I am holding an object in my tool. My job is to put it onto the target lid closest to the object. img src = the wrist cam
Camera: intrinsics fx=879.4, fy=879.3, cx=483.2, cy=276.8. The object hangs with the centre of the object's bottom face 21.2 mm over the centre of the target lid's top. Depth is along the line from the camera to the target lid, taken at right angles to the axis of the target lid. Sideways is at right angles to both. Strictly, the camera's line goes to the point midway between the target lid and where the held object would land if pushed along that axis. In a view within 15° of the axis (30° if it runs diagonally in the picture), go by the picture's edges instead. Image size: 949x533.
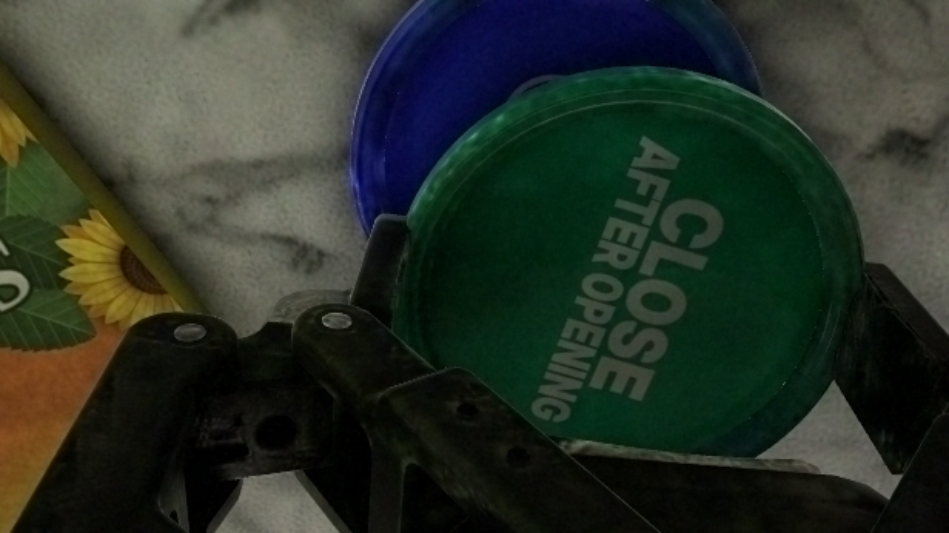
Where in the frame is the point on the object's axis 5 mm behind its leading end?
(626,306)
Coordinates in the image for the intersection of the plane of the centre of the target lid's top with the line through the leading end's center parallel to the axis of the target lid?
(600,253)
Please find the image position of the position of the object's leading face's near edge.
(515,95)
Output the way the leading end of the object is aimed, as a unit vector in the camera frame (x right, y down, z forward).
[0.01, -0.44, 0.90]
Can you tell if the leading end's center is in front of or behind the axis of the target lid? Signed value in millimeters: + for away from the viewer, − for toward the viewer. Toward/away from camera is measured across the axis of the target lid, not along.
20
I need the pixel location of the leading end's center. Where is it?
(622,294)
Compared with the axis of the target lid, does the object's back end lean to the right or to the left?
left
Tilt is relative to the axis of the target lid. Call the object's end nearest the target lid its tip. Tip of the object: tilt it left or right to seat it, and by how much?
Left by 5°
